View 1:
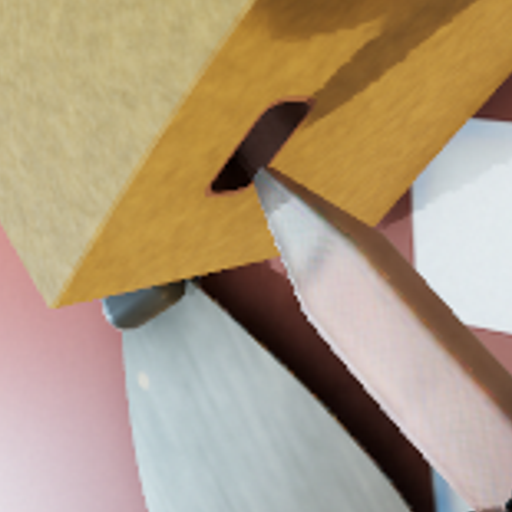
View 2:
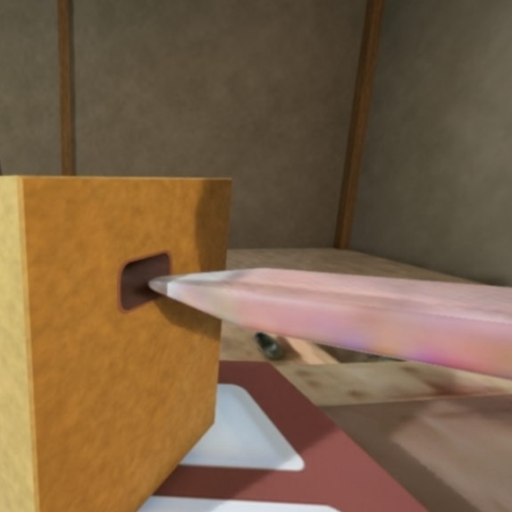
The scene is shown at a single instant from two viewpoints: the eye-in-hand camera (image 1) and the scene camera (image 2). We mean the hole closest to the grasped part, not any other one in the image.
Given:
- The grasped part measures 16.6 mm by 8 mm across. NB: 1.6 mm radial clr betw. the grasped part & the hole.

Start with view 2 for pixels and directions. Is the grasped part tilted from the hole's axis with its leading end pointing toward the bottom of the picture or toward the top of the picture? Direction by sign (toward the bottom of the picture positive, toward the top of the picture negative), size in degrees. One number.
5

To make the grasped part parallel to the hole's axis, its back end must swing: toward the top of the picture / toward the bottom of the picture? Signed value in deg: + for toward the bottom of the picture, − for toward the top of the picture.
5

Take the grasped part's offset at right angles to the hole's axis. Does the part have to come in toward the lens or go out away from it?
out
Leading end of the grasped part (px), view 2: [151, 282]
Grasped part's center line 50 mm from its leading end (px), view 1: [474, 423]
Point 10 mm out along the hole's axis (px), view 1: [296, 196]

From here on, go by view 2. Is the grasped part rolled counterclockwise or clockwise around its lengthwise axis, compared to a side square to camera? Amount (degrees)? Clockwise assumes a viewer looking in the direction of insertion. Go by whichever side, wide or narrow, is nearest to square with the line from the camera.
Counterclockwise, 19°

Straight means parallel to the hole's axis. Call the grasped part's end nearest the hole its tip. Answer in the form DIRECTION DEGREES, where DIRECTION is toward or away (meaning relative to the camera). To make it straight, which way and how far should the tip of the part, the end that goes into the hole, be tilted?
away 2

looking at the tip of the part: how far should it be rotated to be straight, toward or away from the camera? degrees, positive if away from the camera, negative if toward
+2°
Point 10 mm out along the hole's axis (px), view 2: [185, 288]
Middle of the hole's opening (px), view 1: [259, 148]
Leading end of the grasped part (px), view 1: [259, 171]
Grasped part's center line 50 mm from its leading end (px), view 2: [483, 326]
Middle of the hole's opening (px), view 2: [147, 280]
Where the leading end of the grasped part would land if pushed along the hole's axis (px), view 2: [141, 280]
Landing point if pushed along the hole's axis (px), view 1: [249, 158]

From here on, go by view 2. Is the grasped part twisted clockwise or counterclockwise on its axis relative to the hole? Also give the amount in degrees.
Counterclockwise, 2°

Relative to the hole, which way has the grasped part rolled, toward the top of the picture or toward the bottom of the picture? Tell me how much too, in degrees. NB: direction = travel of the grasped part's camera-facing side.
Down, 2°

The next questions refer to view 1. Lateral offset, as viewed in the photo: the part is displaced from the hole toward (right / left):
Left

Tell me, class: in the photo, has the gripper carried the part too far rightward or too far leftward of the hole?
It has carried it too far leftward.

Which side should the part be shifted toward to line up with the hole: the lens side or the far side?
the lens side

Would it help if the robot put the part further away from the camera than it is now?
No
